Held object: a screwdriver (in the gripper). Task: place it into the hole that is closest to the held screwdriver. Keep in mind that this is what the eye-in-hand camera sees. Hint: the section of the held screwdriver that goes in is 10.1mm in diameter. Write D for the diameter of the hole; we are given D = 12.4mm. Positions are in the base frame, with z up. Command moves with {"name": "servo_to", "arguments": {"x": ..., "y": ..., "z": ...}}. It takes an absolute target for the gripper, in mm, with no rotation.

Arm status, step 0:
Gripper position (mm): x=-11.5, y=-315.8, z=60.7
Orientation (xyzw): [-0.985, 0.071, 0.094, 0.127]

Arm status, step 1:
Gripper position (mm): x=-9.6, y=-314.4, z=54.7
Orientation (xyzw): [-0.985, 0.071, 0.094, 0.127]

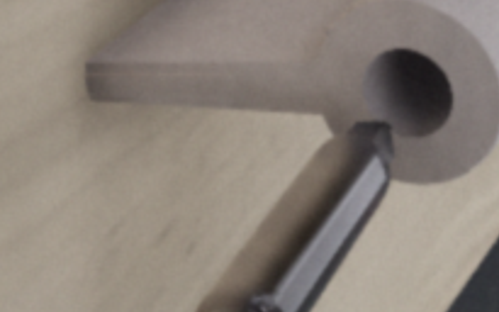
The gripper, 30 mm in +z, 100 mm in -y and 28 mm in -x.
{"name": "servo_to", "arguments": {"x": -37.6, "y": -414.4, "z": 84.7}}

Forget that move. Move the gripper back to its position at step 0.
{"name": "servo_to", "arguments": {"x": -11.5, "y": -315.8, "z": 60.7}}
